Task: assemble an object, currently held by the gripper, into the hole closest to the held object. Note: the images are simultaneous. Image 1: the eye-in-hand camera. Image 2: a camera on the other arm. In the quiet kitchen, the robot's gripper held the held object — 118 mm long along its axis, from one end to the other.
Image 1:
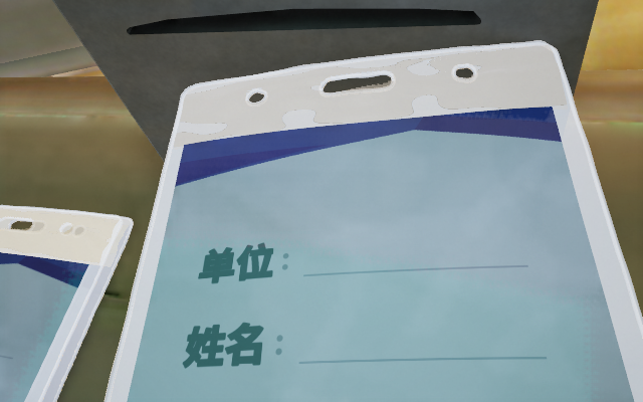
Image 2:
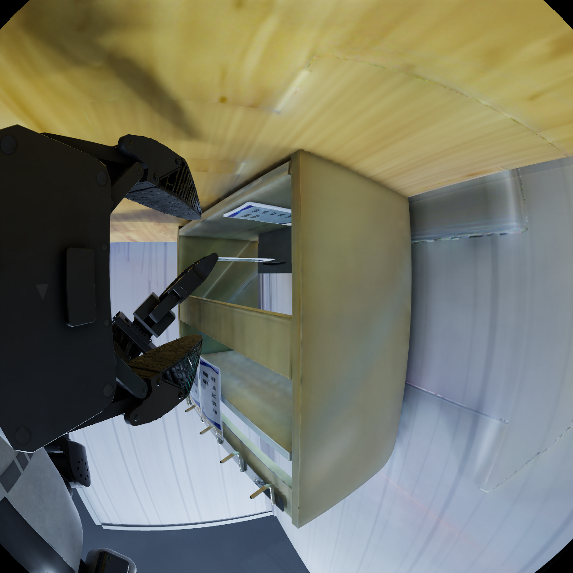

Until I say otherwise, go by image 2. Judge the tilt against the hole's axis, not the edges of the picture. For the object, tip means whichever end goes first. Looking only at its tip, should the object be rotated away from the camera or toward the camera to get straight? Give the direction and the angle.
Away from the camera, 9°

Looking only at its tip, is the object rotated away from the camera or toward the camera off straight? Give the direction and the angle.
Toward the camera, 9°

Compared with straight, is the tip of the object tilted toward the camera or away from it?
The tip is tilted 9° toward the camera.

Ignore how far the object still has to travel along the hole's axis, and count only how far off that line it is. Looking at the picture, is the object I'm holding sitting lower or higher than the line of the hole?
higher

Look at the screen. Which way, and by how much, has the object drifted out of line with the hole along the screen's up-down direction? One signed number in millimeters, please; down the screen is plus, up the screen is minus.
-5 mm

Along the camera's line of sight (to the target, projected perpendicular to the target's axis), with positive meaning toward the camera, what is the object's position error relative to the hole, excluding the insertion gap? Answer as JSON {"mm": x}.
{"mm": -15}

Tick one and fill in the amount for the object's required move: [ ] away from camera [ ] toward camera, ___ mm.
Toward camera, 15 mm
